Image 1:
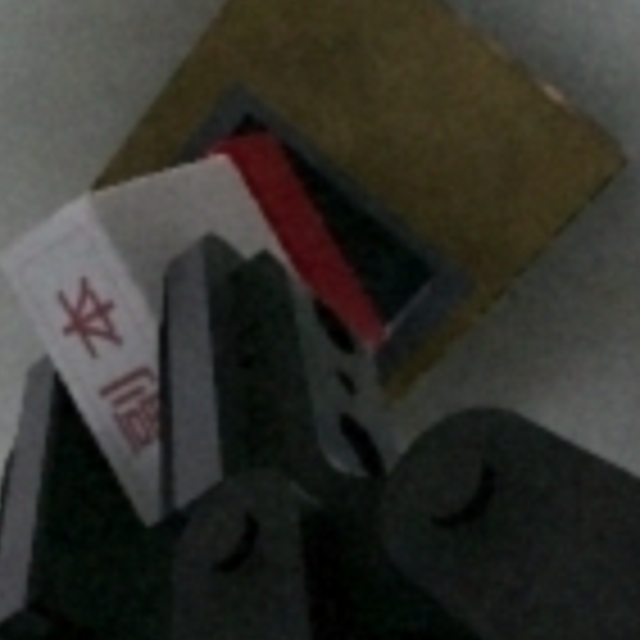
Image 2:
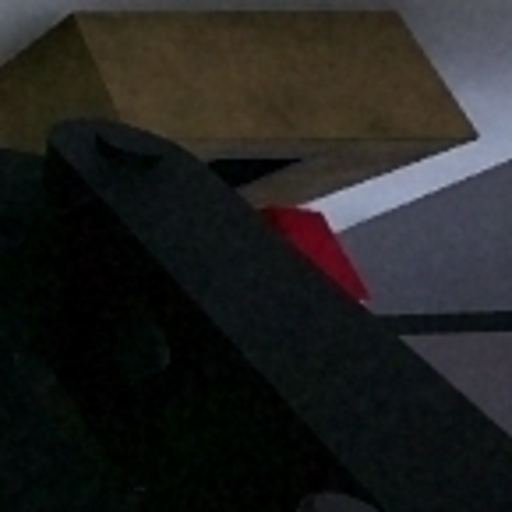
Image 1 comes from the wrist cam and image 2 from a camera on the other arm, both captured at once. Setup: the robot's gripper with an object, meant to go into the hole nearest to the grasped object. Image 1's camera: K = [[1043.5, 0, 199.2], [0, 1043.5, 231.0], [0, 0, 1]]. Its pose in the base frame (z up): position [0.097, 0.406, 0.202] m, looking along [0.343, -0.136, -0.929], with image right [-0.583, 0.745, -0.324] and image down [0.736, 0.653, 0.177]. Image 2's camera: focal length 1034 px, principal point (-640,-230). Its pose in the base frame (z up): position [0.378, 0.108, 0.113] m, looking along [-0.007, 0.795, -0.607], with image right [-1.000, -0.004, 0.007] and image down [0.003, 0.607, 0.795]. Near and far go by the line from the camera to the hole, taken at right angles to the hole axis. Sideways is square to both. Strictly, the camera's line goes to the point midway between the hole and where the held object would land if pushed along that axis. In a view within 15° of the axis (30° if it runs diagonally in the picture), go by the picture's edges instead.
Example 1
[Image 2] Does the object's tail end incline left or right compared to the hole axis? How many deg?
right, 2°
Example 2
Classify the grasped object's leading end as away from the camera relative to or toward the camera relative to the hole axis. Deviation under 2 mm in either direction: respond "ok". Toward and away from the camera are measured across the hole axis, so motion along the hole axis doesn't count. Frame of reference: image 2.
ok
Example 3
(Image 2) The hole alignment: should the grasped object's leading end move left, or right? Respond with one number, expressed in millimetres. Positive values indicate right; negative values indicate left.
0
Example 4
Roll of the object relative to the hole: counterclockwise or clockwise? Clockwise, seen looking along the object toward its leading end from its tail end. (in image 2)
clockwise
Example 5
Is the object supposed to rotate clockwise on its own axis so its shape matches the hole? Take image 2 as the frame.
no
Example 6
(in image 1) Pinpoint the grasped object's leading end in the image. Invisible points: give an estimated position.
(282,259)
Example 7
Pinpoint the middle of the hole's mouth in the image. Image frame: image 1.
(300,244)
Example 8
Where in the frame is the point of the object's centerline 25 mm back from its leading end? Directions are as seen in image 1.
(232,290)
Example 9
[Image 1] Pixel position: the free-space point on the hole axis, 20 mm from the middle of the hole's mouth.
(269,269)
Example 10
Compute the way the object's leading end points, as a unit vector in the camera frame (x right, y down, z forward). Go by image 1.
[0.34, -0.14, 0.93]
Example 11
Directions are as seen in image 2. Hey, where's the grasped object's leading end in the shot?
(227,228)
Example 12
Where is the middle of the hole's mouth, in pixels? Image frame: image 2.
(206,182)
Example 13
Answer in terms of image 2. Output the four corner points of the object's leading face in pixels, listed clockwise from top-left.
(140,244), (271,204), (321,210), (188,249)
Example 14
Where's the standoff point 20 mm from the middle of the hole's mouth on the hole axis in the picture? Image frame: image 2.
(245,263)
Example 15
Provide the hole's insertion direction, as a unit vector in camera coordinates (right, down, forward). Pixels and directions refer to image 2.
[-0.01, -0.79, 0.61]
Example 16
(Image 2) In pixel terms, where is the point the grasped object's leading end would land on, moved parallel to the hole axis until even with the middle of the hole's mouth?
(205,182)
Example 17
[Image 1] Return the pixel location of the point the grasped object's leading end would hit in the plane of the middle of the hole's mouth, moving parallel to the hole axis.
(299,245)
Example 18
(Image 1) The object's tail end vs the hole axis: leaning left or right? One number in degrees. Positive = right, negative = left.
-1
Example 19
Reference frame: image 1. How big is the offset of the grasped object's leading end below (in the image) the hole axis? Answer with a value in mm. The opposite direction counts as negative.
0
